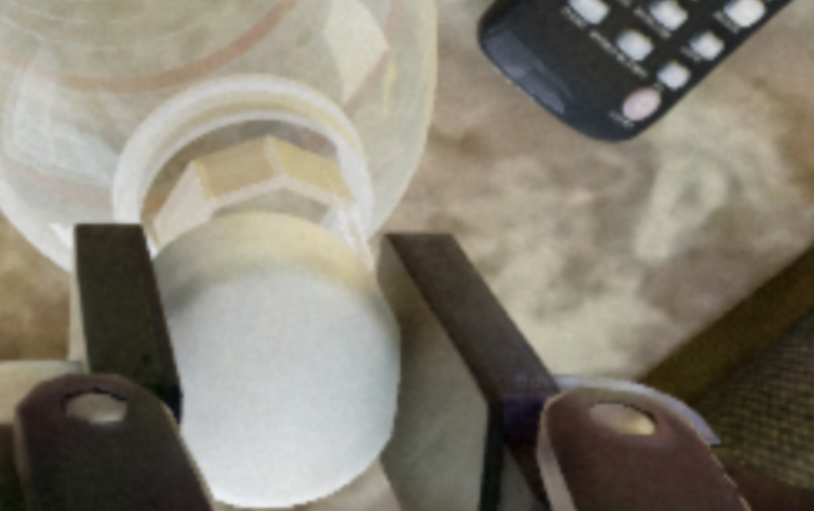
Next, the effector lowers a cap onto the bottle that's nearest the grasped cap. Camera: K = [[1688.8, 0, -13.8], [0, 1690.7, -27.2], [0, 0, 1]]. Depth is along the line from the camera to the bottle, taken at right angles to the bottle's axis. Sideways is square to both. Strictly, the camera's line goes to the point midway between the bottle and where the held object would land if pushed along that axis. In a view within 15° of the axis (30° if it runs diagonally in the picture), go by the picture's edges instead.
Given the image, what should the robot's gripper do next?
Tilt the cap's back end 14 deg away from the camera, pivoting on its leading end. Shift the cap 4.2 mm right and 3.3 mm toward the camera. Then push it straight on.
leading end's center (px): (253, 338)
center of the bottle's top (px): (271, 266)
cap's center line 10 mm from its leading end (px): (270, 382)
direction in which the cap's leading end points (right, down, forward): [-0.01, -0.20, 0.98]
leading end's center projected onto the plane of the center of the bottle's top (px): (241, 304)
